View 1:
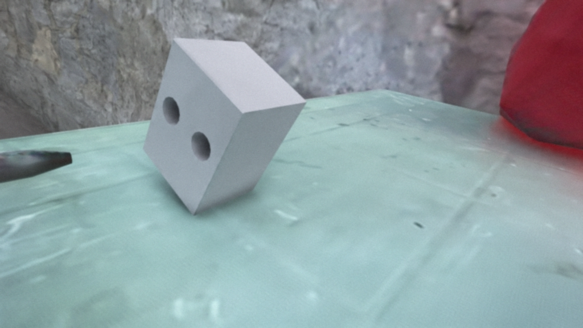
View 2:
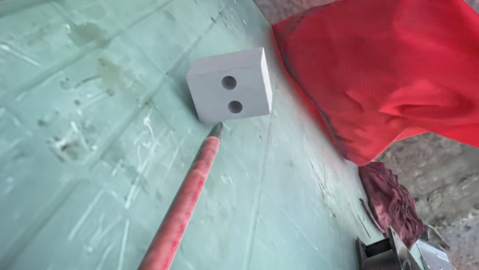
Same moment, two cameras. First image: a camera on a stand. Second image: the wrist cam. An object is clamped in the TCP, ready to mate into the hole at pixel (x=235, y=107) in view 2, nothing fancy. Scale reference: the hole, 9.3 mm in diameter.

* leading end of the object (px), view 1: (70, 157)
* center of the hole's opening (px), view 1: (200, 146)
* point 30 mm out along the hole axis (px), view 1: (97, 171)
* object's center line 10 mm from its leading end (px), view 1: (17, 164)
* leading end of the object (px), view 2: (220, 123)
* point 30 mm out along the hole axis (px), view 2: (228, 133)
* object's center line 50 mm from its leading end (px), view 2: (196, 175)
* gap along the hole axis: 32.2 mm
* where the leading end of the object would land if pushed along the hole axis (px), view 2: (228, 96)
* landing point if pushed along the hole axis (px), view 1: (183, 134)
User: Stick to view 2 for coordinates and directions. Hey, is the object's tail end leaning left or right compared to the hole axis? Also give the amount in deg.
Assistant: left, 4 degrees
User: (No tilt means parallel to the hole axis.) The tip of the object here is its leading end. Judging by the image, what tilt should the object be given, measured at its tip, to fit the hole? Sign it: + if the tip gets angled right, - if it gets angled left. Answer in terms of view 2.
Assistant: -4°
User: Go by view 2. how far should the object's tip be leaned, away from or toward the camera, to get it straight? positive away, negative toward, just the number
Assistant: -6°
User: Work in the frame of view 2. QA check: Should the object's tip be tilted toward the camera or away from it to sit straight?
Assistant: The tip should be tilted 6° toward the camera.
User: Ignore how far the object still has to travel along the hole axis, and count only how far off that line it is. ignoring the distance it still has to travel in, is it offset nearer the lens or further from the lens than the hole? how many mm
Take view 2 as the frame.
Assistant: nearer the lens, 6.2 mm
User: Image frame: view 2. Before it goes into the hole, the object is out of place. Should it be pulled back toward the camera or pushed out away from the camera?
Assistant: Pushed out
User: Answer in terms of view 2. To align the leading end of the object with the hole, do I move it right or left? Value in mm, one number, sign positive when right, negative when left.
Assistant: 5.9
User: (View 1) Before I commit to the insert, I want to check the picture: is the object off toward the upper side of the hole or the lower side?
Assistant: It's off toward the upper side in the picture.
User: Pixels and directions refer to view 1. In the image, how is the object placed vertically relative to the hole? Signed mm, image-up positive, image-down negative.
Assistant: +4.6 mm
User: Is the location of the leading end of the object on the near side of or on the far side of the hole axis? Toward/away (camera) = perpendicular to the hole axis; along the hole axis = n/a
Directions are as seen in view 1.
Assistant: far side
